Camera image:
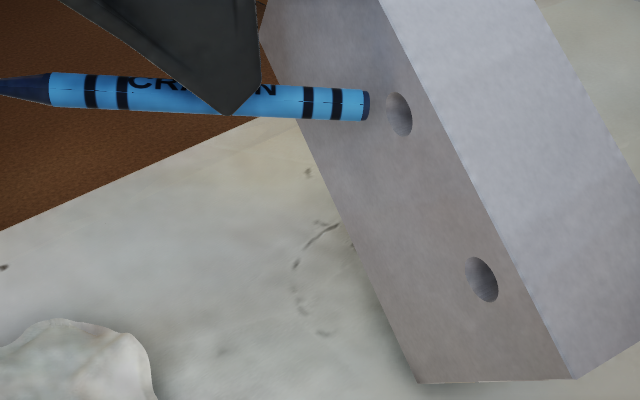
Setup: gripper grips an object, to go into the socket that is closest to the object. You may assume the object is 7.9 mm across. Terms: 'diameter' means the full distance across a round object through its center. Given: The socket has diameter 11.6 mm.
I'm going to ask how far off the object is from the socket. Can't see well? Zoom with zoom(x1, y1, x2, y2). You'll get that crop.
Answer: zoom(230, 0, 470, 240)
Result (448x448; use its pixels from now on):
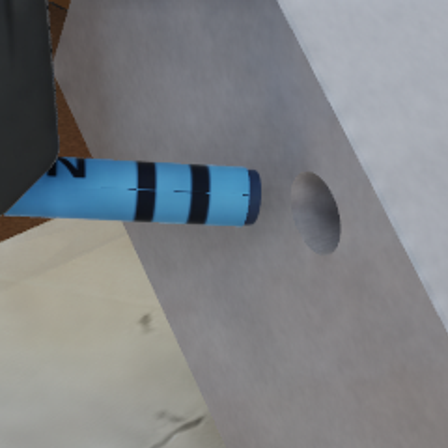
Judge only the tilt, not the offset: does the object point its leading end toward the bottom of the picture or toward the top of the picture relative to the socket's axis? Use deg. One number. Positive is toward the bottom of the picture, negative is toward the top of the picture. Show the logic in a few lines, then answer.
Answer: Leading end at (256, 197)
20 mm back along its center line: (106, 189)
If it were straight, that would be at (123, 240)
The difference has a component of 54.3 px toward the top of the picture
At about 7.85 px/mm, that's 54.3 / 7.85 = 6.9 mm
Its rear end leans asin(6.9 / 20) = 20° that way, so its leading end points toward the bottom of the picture
Answer: +20
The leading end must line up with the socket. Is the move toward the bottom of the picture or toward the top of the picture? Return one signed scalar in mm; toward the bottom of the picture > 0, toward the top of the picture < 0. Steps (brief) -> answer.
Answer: Leading end at (256, 197), socket at (314, 213)
Gap along the axis ≈ 6.2 mm
Pushed straight in, it lands at (294, 185)
Its miss has a component of 33.2 px toward the top of the picture
Scale that way ≈ 7.48 px/mm
Offset = 33.2 / 7.48 = 4.4 mm
Answer: +4.4
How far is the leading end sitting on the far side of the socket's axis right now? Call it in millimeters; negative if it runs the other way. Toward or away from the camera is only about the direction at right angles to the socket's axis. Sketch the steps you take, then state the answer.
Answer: Leading end at (256, 197), socket at (314, 213)
Gap along the axis ≈ 6.2 mm
Pushed straight in, it lands at (294, 185)
Its miss has a component of 10.9 px further from the camera
Scale that way ≈ 3.86 px/mm
Offset = 10.9 / 3.86 = 2.8 mm
Answer: +2.8
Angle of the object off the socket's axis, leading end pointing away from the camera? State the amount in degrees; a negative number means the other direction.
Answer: -15
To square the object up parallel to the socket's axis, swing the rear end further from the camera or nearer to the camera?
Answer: Nearer
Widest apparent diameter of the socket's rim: 87 px
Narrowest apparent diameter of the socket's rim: 45 px
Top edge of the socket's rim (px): (302, 171)
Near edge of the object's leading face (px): (262, 192)
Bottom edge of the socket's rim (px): (327, 255)
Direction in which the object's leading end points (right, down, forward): [0.99, 0.03, 0.14]
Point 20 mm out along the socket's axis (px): (184, 256)
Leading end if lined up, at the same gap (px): (275, 226)
